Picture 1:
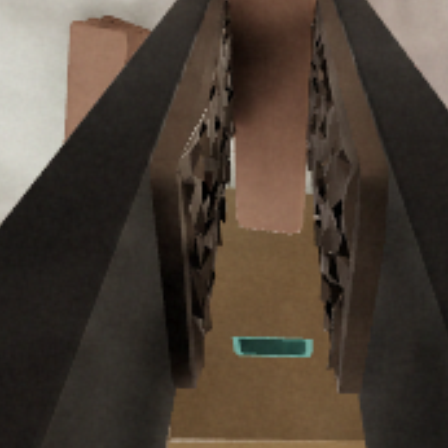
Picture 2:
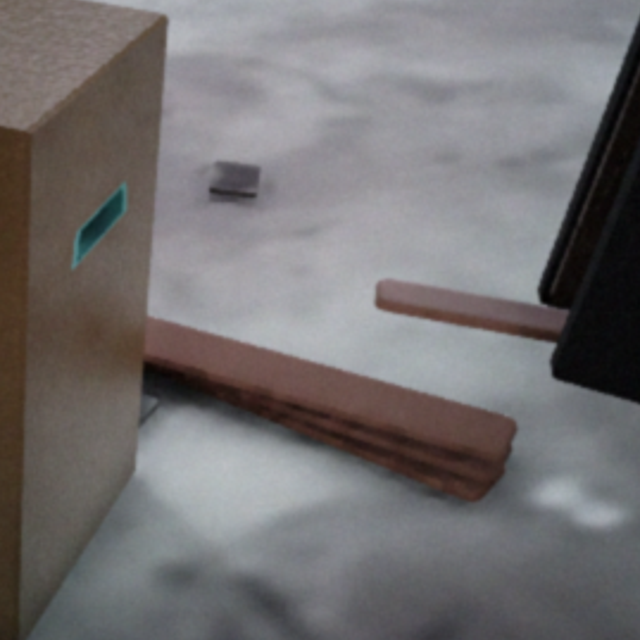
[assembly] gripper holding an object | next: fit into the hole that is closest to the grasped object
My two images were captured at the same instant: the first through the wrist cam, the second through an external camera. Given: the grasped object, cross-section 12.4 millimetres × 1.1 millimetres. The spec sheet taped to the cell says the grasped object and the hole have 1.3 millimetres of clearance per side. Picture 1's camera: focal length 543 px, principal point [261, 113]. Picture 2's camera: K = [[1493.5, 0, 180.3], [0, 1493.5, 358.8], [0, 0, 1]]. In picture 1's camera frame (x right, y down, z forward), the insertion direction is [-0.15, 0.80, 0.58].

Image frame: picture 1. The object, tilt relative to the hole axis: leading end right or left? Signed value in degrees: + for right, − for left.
9
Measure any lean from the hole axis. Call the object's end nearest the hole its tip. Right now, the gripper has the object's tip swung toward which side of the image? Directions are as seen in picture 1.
Right
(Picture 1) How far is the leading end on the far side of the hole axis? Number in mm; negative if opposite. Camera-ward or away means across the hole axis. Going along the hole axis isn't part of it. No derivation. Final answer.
2
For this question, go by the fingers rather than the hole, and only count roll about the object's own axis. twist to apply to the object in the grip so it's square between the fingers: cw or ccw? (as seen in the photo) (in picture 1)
ccw
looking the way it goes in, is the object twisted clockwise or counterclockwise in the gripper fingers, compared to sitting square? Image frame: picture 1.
clockwise
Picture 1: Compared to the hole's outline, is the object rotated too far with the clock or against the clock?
with
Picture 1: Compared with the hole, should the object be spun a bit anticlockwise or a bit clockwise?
anticlockwise
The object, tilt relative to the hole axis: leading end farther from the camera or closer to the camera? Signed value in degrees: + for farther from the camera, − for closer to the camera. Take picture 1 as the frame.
0
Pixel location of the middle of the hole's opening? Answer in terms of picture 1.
[273, 346]
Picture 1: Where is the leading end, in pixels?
[268, 231]
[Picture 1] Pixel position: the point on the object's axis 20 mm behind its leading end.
[269, 145]
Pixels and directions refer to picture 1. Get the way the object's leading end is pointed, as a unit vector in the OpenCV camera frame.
[0.00, 0.83, 0.56]
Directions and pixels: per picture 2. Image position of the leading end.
[375, 290]
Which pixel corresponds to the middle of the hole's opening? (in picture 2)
[101, 222]
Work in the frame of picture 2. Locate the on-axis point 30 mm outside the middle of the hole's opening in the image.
[355, 276]
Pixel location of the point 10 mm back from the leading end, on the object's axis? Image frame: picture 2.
[462, 306]
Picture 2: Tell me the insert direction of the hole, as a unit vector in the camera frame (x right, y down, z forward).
[-0.95, -0.22, 0.23]
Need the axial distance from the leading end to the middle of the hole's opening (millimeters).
32
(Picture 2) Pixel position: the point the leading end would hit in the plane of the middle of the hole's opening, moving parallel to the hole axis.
[116, 235]
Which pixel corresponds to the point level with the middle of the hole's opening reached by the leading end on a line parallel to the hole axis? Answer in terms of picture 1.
[245, 328]
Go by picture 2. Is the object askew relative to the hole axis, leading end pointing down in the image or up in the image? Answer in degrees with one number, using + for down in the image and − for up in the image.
2
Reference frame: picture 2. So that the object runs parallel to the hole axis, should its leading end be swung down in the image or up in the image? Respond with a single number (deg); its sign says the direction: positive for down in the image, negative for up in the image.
-2
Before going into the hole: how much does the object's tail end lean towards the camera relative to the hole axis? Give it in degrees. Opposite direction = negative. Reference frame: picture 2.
-9
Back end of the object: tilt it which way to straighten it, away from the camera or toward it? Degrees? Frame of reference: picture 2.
Toward the camera, 9°
